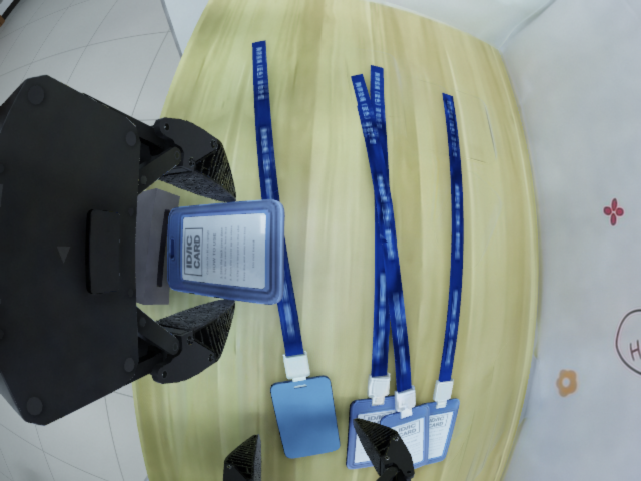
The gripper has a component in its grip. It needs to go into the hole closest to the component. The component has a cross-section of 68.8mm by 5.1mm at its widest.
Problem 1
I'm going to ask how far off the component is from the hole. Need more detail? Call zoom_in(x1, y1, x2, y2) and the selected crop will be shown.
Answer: zoom_in(150, 180, 340, 370)
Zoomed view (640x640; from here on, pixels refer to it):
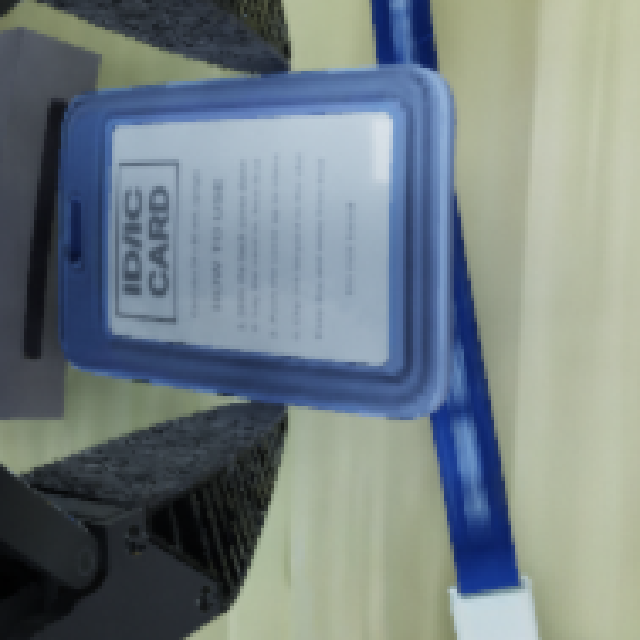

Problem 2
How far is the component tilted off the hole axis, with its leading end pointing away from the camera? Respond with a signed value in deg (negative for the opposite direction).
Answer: -4

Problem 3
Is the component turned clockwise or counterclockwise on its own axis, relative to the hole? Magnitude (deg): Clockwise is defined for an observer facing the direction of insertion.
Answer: 7 degrees counterclockwise

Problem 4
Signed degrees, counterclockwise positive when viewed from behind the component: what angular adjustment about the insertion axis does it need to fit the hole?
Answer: -7

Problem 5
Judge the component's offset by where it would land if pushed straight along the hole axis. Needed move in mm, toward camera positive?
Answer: -4.2 mm

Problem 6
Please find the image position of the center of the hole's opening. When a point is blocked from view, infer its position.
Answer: (42, 227)

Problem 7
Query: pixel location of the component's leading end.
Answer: (63, 231)

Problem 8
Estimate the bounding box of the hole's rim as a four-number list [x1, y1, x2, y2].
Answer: [22, 96, 68, 360]

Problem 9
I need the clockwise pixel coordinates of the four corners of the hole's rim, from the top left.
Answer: (50, 96), (68, 101), (40, 360), (22, 359)

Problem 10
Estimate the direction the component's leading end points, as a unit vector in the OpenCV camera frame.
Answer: [-0.94, -0.01, 0.33]

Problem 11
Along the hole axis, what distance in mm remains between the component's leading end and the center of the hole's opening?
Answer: 15.7 mm

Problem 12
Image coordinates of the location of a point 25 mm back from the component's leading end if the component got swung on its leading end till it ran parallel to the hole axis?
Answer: (124, 233)

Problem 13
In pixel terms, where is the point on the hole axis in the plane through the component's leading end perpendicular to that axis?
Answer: (76, 229)

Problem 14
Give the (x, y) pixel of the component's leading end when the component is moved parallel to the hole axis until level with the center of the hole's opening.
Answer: (29, 229)

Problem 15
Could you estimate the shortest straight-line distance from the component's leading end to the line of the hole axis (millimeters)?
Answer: 4.3
